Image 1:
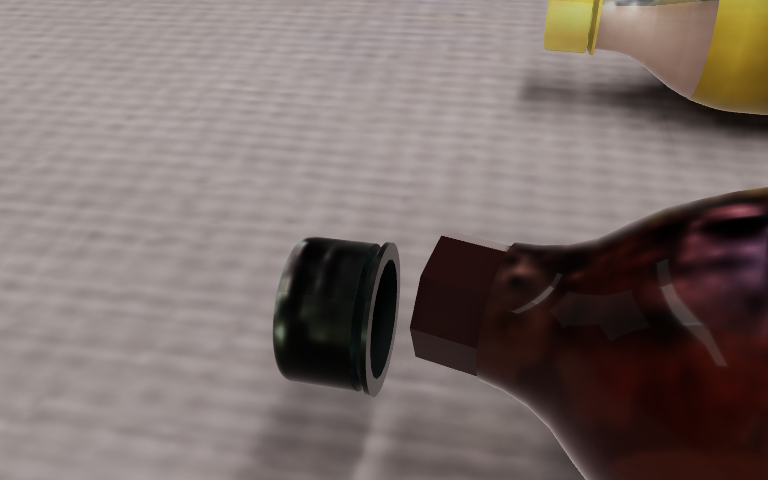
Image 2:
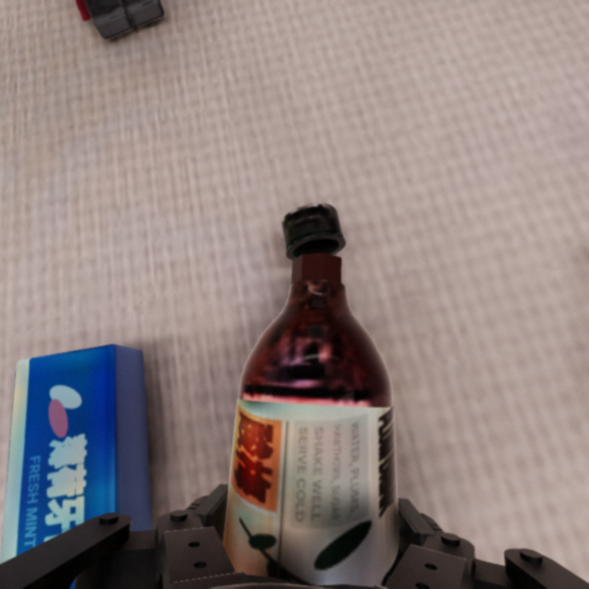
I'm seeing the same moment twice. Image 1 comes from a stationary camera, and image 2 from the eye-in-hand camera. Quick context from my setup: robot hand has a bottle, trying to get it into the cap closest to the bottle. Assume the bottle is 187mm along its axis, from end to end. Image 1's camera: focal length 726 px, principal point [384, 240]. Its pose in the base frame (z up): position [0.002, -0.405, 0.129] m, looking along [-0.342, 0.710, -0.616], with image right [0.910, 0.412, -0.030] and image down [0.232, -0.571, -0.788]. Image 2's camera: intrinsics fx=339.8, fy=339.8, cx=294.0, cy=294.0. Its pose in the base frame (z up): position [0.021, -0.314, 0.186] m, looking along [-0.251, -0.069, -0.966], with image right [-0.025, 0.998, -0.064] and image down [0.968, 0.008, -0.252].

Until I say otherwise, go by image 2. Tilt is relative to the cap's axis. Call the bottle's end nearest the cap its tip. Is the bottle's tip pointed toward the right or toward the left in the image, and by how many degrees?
Toward the right, 13°

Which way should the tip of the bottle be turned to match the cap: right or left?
Left

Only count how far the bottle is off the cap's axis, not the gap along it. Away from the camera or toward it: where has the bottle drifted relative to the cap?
Toward it

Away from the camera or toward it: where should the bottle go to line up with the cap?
Away from it
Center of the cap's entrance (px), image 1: [384, 318]
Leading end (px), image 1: [436, 293]
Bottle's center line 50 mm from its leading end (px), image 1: [732, 375]
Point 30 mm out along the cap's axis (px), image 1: [543, 338]
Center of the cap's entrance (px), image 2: [316, 249]
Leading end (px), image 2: [318, 262]
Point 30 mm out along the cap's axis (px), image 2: [328, 308]
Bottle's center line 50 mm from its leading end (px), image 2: [315, 374]
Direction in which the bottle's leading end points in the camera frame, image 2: [0.05, -0.96, 0.27]
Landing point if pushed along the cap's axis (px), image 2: [314, 242]
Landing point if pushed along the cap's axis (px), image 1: [381, 286]

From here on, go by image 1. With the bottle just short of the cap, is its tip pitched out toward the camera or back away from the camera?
Back away from the camera

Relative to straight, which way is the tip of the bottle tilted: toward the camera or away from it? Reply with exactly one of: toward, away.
away

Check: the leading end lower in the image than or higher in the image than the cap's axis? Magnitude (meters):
Higher, 0.006 m

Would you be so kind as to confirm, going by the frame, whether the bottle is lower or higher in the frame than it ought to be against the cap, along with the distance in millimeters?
Higher, 6 mm

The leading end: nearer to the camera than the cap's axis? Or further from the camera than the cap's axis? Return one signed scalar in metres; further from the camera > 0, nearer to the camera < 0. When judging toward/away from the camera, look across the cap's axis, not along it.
-0.007

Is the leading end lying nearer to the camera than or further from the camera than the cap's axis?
Nearer

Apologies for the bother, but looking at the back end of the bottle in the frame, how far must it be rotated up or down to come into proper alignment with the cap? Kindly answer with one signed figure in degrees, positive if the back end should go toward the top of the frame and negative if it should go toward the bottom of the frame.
+8°
